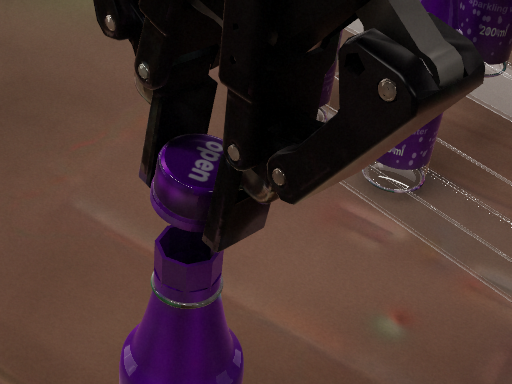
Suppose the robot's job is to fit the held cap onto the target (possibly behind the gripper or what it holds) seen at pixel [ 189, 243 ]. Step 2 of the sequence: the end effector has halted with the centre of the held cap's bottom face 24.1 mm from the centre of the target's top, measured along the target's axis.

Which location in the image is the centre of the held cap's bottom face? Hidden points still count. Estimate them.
(194, 199)

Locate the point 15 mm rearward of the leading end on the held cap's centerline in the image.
(202, 165)

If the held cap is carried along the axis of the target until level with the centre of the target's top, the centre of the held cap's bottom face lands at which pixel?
(191, 253)

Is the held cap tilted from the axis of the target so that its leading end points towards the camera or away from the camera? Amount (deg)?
Away, 6°

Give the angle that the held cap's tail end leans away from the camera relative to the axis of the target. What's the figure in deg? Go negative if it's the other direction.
-6

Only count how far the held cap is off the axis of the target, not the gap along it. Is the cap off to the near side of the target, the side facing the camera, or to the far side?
near

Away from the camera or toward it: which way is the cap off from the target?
toward
